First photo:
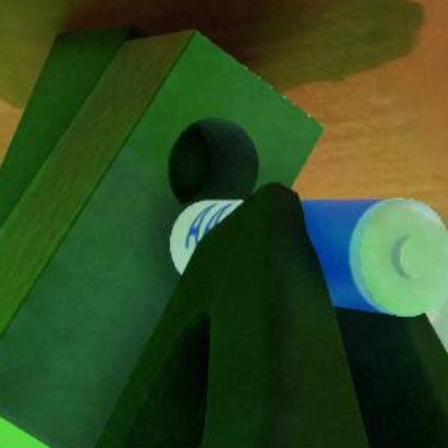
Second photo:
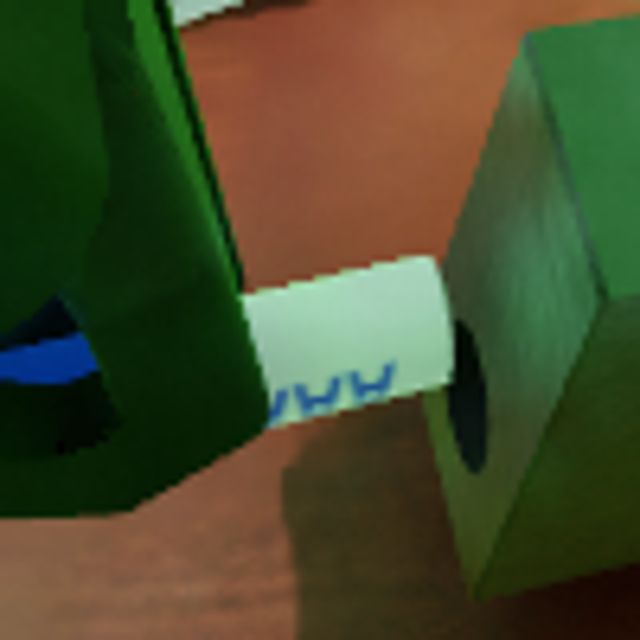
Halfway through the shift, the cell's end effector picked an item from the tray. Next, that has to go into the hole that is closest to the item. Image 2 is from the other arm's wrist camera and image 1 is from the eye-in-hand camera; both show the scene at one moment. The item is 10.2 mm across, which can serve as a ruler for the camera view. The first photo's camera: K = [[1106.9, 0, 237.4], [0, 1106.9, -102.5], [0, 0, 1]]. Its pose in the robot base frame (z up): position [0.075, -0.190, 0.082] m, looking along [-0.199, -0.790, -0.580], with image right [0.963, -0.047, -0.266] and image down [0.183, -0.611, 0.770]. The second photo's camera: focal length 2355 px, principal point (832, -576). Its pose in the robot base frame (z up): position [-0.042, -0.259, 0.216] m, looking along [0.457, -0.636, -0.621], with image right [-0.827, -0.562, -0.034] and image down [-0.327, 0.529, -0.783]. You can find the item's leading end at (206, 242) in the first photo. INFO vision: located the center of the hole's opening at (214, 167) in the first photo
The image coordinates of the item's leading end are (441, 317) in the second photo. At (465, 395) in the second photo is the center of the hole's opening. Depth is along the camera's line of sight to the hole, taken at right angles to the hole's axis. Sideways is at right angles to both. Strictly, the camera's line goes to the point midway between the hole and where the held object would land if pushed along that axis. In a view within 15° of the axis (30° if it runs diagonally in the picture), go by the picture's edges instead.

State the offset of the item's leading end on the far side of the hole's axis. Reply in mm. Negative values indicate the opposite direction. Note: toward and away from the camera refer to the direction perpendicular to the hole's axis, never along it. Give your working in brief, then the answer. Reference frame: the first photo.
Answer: The first photo: leading end at (206, 242), hole at (214, 167)
The second photo: leading end at (441, 317), hole at (465, 395)
Let g be the gap along the axis, d the offset away from the first photo's camera, and s the offset downward in the first photo
s ≈ 9.3 mm
In the first photo it looks 0.2 mm out along the axis: 0.38 g + 0.92 d - 0.08 s = 0.2
In the second photo it looks 1.1 mm out along the axis: 0.96 g + 0.19 d - 0.19 s = 1.1
Solving: g = 3.0 mm, d = -0.2 mm
Answer: -0.2
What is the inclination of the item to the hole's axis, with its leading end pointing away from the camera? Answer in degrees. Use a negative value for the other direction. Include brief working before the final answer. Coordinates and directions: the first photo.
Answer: If it were straight, the item would be seen about 23° from end-on
It's seen about 25° from end-on
Its tail end leans 25 - 23 = 2° further from the camera, so its leading end points nearer to the camera
Answer: -2
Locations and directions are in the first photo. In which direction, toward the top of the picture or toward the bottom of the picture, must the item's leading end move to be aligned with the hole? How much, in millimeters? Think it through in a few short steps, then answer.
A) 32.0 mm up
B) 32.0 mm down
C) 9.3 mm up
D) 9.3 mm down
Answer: Leading end at (206, 242), hole at (214, 167)
Gap along the axis ≈ 3.0 mm
Pushed straight in, it lands at (197, 240)
Its miss has a component of 74.9 px toward the bottom of the picture
Scale that way ≈ 8.02 px/mm
Offset = 74.9 / 8.02 = 9.3 mm
Answer: C
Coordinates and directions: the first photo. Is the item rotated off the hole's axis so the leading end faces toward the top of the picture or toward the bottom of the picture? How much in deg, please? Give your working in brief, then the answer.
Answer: Leading end at (206, 242)
30 mm back along its center line: (328, 251)
If it were straight, that would be at (317, 275)
The difference has a component of 26.1 px toward the top of the picture
At about 10.28 px/mm, that's 26.1 / 10.28 = 2.5 mm
Its tail end leans asin(2.5 / 30) = 5° that way, so its leading end points toward the bottom of the picture
Answer: 5° down
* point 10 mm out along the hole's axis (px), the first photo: (245, 171)
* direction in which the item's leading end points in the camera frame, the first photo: [-0.44, 0.24, 0.86]
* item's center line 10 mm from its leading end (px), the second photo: (322, 345)
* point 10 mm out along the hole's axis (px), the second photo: (350, 419)
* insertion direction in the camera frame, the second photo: [0.90, -0.02, 0.44]
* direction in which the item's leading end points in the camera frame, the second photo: [0.92, -0.09, 0.38]
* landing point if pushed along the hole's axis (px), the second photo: (476, 310)
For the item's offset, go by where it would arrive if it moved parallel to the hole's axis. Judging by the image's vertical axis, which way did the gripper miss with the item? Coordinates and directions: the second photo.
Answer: Up
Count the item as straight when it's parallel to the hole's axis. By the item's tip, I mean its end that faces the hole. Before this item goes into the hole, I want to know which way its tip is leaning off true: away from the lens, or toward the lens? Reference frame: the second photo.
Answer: Toward the lens
